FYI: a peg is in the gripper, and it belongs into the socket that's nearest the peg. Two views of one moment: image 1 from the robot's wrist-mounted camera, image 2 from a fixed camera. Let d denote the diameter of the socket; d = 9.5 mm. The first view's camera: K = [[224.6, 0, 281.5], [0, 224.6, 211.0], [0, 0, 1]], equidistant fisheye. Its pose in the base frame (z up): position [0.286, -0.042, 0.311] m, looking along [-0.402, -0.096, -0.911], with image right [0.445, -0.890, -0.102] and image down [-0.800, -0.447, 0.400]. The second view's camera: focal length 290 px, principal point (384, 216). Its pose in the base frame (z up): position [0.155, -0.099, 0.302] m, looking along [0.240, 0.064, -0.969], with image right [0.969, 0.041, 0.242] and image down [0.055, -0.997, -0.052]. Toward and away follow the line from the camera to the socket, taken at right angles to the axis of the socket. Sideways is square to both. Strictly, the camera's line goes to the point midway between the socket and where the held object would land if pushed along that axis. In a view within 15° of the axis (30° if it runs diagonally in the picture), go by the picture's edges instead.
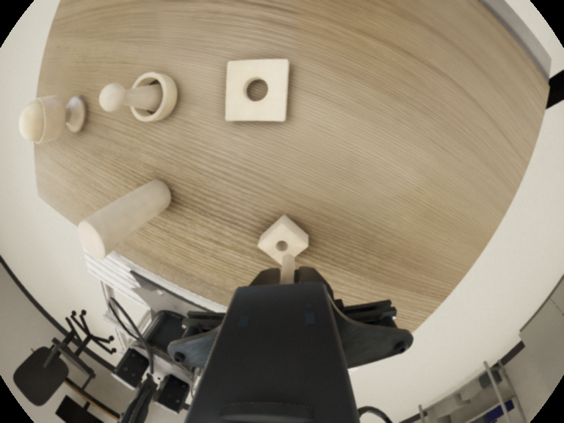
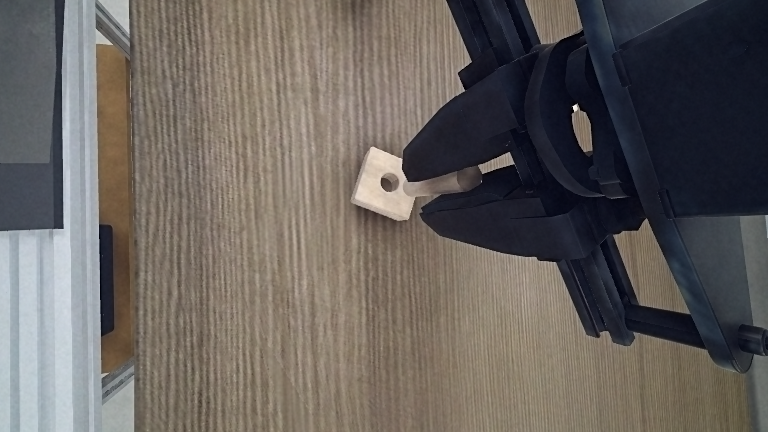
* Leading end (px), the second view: (411, 187)
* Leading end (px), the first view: (288, 258)
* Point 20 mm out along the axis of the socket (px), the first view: (279, 261)
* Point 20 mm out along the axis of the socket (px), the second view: (402, 174)
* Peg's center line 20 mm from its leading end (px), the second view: (430, 183)
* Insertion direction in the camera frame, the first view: [0.10, -0.40, 0.91]
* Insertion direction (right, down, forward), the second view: [-0.24, 0.05, 0.97]
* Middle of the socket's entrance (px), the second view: (390, 182)
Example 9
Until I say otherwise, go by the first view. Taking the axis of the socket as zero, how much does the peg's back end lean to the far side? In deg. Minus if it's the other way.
-0.8
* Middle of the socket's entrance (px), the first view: (281, 246)
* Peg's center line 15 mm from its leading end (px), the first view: (288, 271)
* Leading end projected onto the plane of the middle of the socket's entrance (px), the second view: (398, 192)
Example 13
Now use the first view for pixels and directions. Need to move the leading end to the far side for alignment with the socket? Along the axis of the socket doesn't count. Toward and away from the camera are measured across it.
Yes
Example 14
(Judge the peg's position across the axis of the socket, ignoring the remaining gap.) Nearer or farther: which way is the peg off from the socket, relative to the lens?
Nearer
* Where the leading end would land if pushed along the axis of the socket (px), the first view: (290, 244)
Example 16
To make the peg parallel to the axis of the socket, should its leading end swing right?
Yes
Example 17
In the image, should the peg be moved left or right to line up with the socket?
Left
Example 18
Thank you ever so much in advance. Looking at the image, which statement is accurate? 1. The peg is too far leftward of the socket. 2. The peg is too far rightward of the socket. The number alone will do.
2
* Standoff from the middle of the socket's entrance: 19 mm
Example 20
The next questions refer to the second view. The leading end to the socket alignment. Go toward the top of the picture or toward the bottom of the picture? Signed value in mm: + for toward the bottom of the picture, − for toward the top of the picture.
-7
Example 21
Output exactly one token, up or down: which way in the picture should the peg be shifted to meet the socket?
up
